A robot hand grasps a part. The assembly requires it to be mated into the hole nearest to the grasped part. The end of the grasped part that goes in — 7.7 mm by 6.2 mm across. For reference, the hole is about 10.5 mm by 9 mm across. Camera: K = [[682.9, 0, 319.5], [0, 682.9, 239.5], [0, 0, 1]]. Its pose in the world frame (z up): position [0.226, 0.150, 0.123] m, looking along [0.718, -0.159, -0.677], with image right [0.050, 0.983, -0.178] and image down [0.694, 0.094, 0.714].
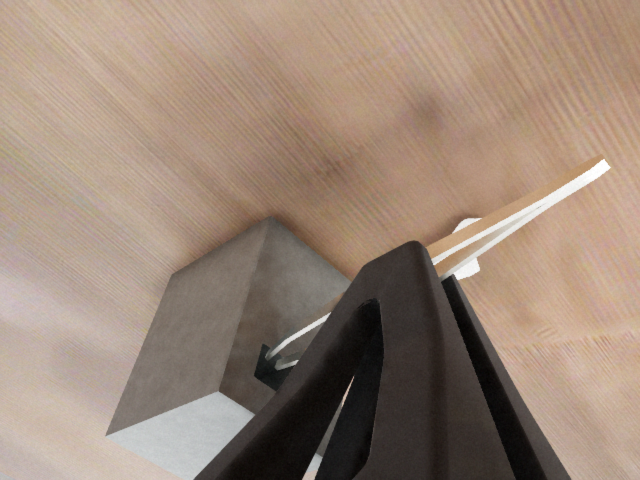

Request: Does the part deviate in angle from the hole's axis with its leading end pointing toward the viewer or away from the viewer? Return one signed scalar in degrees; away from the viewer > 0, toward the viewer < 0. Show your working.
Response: If it were straight, the part would be seen about 46° from end-on
It's seen about 53° from end-on
Its tail end leans 53 - 46 = 7° away from the viewer, so its leading end points toward the viewer
Answer: -7
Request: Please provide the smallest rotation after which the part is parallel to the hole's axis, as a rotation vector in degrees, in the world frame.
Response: [7, 6, -1]
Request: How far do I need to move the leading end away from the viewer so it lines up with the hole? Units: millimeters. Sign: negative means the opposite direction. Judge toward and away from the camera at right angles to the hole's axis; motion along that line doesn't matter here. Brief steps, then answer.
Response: Leading end at (272, 360), hole at (274, 370)
Gap along the axis ≈ 1.4 mm
Pushed straight in, it lands at (268, 362)
Its miss has a component of 2.8 px toward the viewer
Scale that way ≈ 3.07 px/mm
Offset = 2.8 / 3.07 = 0.9 mm
Answer: +0.9
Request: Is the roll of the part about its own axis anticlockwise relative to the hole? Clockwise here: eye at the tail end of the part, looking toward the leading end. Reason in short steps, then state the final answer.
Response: Across its leading end, its midline runs from (265, 353) to (279, 367)
Matched to the hole, that would run from (265, 355) to (280, 365)
So it's rolled about 15° clockwise
Answer: No
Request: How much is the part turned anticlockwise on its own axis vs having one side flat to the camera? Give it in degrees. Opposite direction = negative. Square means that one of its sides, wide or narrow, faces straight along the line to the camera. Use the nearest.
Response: +24
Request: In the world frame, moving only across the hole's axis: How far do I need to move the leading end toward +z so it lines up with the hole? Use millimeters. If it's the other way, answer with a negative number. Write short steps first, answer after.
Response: Move toward the bottom of the picture ≈ 2.3 mm, along [0.55, 0.47, 0.69]
Move away from the viewer ≈ 0.9 mm, along [0.52, 0.45, -0.73]
z: 2.3 × 0.69 + 0.9 × -0.73 = 0.9 mm
Answer: +0.9
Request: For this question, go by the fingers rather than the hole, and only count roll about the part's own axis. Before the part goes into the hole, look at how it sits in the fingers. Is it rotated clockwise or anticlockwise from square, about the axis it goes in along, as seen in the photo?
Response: It's rotated clockwise from square.
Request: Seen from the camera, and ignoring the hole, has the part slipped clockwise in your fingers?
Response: Yes
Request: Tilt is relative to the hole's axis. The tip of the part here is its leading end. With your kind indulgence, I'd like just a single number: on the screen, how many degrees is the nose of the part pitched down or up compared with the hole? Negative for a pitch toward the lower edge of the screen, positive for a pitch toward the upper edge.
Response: -7°
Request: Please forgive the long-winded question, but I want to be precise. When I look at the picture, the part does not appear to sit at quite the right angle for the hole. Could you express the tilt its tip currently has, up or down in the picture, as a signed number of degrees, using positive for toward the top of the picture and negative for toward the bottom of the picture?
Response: -7°
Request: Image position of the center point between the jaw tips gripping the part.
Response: (408, 266)
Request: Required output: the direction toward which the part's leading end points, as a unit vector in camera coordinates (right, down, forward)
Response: [-0.72, 0.50, 0.48]
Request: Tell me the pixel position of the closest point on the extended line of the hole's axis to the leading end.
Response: (278, 368)
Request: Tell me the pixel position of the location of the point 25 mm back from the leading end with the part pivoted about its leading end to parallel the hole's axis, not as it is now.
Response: (354, 326)
